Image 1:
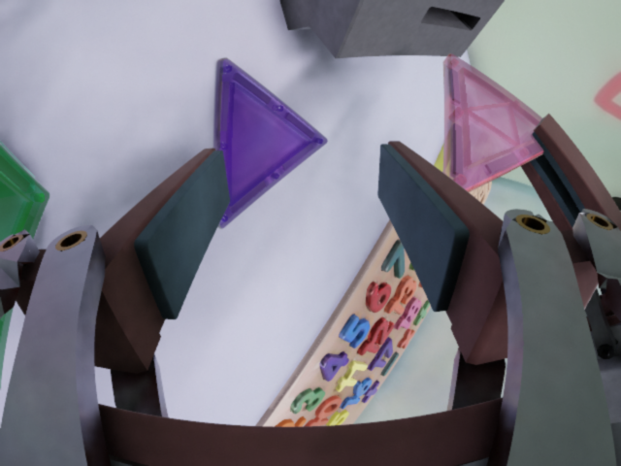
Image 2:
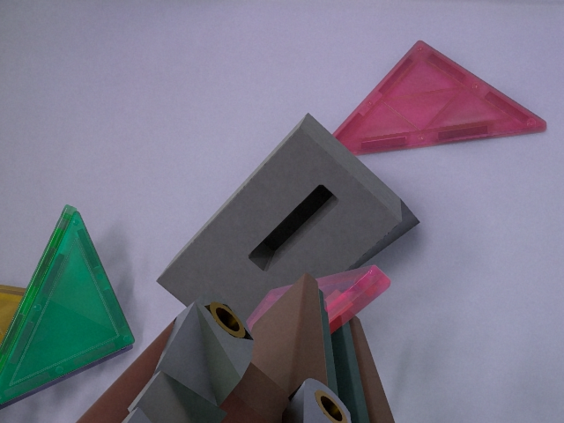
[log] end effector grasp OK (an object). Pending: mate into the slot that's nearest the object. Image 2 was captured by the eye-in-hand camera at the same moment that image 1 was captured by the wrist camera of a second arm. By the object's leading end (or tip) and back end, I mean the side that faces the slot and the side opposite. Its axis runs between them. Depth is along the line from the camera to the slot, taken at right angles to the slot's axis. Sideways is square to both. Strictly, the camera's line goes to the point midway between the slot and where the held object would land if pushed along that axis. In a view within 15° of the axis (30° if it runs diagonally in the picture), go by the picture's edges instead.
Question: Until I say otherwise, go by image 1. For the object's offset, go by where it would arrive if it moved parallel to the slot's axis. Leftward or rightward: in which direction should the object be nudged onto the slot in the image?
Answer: Rightward
